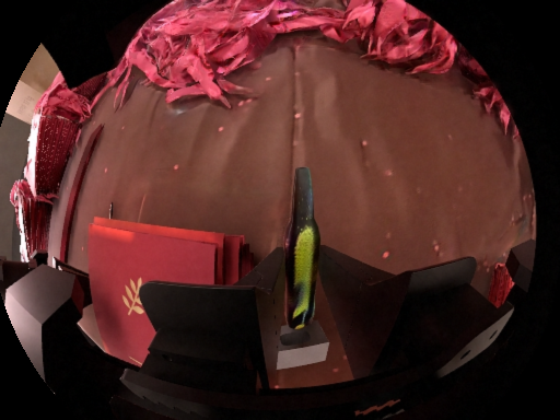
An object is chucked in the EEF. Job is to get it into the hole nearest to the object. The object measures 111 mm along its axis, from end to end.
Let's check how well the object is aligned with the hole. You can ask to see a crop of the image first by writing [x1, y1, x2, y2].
[240, 240, 370, 370]
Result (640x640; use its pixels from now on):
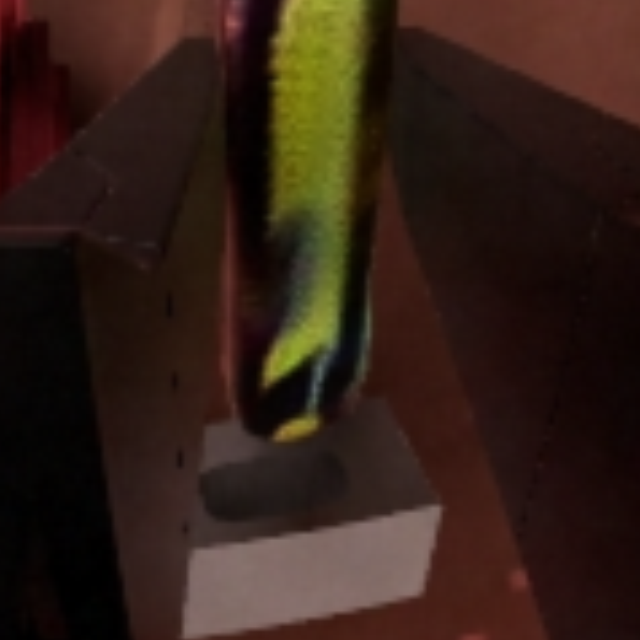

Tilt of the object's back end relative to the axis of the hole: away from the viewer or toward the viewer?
toward

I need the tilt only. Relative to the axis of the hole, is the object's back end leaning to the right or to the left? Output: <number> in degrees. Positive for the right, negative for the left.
0

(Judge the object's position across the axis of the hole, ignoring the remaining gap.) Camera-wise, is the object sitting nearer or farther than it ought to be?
farther

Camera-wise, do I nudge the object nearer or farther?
nearer

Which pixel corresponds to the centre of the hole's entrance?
(274, 484)

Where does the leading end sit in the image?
(292, 427)

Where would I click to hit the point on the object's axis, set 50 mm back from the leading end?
(304, 184)

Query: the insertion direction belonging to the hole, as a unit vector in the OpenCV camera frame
[0.01, 0.98, 0.21]

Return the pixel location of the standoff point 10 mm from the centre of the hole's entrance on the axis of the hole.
(277, 438)

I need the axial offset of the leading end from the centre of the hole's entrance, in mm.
1.0 mm

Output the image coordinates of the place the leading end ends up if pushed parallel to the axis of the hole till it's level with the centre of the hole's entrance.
(291, 431)

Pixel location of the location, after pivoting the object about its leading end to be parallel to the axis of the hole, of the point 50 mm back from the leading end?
(307, 141)
